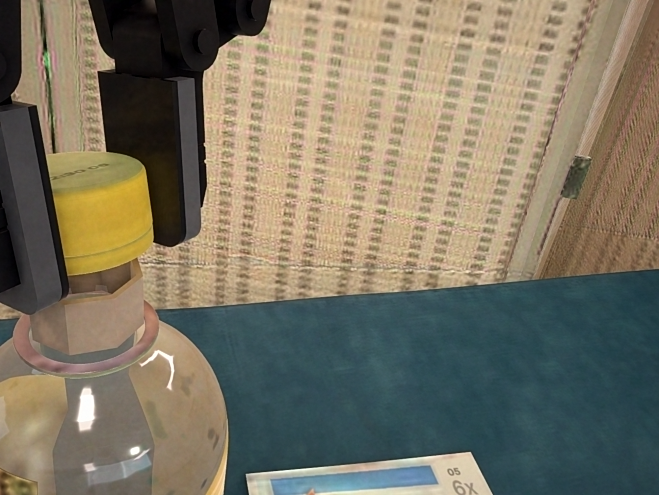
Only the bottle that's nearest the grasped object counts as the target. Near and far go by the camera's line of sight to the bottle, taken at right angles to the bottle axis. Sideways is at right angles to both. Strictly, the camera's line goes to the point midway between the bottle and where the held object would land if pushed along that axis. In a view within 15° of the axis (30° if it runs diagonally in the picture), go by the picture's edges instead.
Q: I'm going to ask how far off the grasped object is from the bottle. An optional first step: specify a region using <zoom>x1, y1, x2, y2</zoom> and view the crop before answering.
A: <zoom>0, 120, 220, 340</zoom>
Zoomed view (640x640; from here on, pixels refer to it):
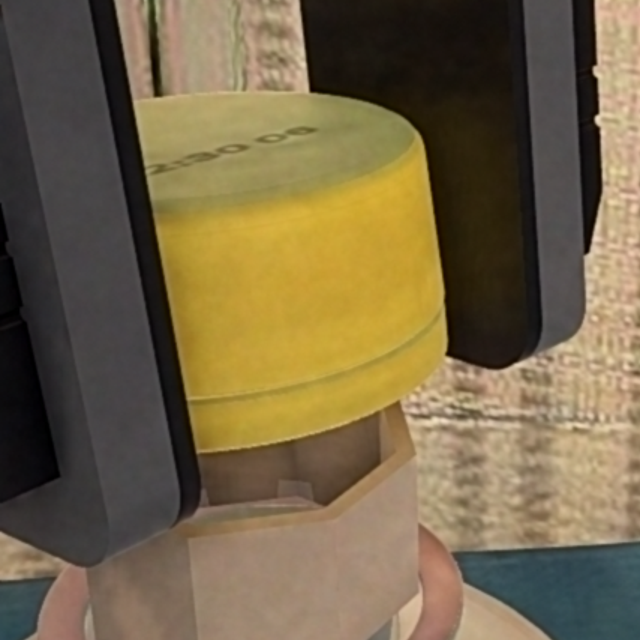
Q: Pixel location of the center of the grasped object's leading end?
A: [238, 365]
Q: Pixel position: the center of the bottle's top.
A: [246, 437]
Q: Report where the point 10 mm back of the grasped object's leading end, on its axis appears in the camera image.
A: [217, 238]
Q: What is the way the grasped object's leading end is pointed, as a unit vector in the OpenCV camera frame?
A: [-0.02, 0.91, 0.40]
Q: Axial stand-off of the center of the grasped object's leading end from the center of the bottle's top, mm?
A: 5.2 mm
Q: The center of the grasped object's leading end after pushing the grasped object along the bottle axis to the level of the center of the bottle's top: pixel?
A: [242, 423]
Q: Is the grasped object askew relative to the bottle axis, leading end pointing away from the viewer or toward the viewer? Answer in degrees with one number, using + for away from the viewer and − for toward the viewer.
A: -9.5
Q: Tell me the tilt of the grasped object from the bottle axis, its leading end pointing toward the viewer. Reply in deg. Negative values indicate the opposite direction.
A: 9.5
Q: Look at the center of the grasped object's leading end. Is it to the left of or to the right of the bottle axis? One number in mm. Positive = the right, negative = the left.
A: -0.2
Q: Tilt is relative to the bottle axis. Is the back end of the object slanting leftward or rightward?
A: It slants leftward.
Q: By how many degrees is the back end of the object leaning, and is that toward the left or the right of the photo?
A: 4.2°, toward the left.
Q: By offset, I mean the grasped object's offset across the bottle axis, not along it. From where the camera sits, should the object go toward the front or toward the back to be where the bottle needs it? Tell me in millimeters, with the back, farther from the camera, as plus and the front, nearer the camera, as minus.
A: -1.9 mm
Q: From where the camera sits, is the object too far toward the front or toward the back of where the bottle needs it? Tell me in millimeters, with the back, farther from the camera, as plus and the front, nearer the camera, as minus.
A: +1.9 mm
